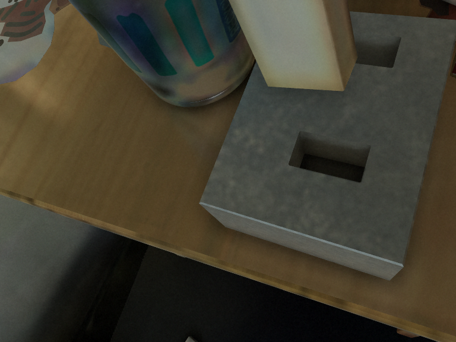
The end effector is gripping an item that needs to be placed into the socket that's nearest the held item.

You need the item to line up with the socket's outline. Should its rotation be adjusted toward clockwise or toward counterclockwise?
It should be adjusted toward counterclockwise.
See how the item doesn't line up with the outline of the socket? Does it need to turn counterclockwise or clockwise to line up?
counterclockwise
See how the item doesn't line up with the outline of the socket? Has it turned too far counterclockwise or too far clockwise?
clockwise
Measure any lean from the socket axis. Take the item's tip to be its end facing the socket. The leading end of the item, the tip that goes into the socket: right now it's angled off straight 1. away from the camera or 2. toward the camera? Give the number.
2
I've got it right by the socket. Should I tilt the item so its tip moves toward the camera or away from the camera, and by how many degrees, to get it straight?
Tip away from the camera, 10.2°
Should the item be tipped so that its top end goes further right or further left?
right
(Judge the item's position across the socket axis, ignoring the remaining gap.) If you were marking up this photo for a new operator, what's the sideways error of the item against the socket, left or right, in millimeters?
Left, 3.4 mm
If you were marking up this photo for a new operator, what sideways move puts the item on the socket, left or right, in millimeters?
Right, 3.4 mm
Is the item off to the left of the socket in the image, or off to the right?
It's off to the left.
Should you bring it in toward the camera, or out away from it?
In toward the camera
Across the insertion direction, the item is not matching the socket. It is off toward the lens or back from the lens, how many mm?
Back from the lens, 16.4 mm.
